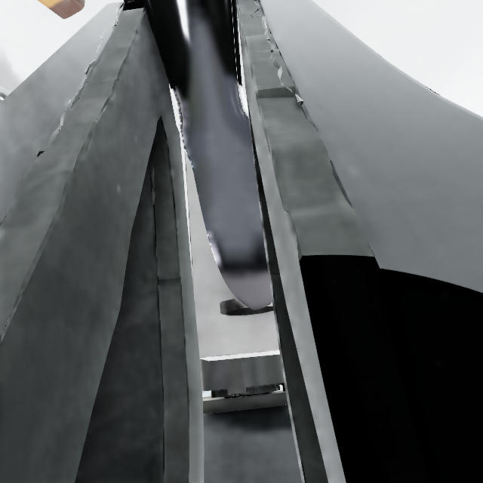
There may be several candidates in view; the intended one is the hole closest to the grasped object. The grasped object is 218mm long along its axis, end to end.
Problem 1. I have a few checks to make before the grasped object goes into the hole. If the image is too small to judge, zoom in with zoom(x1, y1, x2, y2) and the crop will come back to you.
zoom(200, 240, 330, 370)
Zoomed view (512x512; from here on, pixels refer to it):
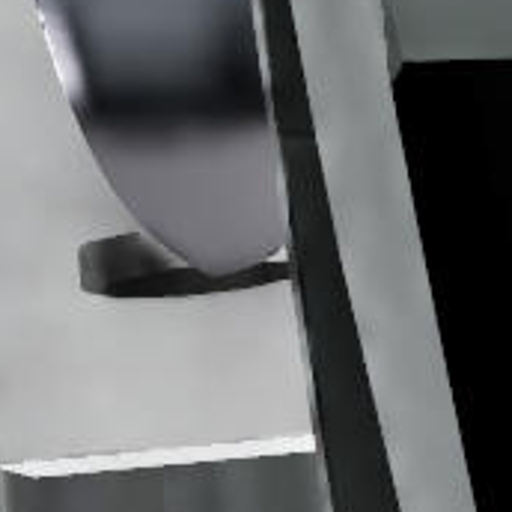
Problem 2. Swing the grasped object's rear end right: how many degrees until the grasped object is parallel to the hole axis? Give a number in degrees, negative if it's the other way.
0.7
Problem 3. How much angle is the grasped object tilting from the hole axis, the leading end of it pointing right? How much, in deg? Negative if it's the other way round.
0.7
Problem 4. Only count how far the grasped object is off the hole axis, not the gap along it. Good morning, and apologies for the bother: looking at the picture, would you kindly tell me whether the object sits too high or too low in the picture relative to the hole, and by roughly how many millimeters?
Too low, by 1.2 mm
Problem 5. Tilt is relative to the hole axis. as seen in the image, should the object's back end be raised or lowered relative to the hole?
it should be lowered.
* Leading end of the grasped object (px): (227, 270)
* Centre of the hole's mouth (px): (198, 258)
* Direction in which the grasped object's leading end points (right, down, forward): [0.07, 0.39, 0.92]
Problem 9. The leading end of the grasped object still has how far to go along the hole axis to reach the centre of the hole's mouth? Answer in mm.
Unclear when looking along the axis: probably 0 to 14 mm. A side view would settle it.
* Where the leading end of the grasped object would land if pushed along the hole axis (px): (227, 271)
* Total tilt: 7.7°
